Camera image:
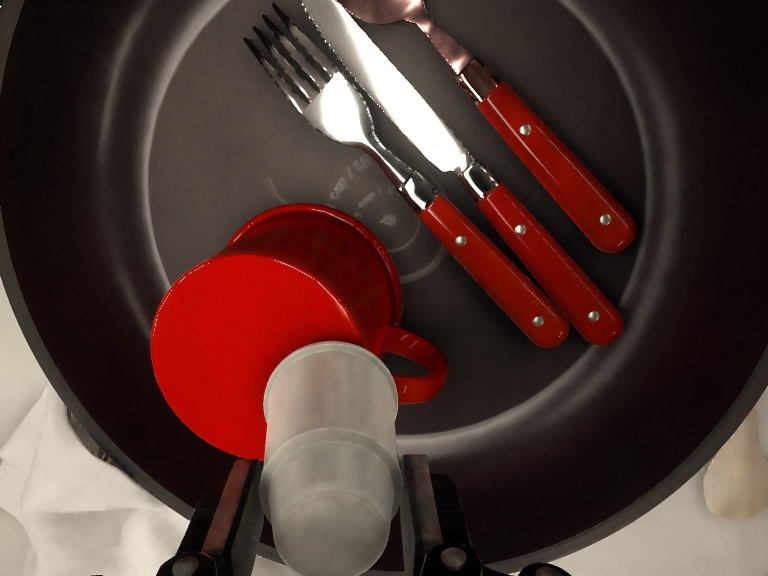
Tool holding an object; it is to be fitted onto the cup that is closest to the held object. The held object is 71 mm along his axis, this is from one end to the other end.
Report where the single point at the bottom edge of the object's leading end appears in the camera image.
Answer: (333, 460)

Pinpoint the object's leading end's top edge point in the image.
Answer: (329, 340)

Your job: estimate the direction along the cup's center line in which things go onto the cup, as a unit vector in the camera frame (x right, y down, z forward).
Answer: [0.13, -0.29, 0.95]

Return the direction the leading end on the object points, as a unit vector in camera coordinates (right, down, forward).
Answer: [-0.08, -0.29, 0.95]

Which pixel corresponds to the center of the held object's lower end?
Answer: (331, 402)

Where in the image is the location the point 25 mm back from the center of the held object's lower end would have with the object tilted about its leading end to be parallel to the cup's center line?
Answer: (314, 439)

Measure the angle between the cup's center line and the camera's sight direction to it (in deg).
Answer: 31

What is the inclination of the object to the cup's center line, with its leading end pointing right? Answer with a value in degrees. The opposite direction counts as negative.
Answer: -12

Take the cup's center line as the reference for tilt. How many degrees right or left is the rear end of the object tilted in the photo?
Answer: 12° right.

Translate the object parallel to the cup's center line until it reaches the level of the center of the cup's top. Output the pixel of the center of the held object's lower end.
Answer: (334, 395)

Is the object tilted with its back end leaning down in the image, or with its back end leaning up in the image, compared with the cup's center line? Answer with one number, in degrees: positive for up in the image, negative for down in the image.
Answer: 0

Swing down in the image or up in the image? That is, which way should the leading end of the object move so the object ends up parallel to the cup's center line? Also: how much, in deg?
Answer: 0°

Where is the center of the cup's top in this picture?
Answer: (256, 363)

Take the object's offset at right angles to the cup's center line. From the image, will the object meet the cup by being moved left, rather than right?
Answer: Yes

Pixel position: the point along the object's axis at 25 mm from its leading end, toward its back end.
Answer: (331, 440)

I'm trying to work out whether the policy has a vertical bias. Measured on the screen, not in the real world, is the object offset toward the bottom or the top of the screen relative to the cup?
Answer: Bottom

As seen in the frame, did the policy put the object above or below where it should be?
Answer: Below

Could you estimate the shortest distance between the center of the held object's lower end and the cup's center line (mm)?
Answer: 30
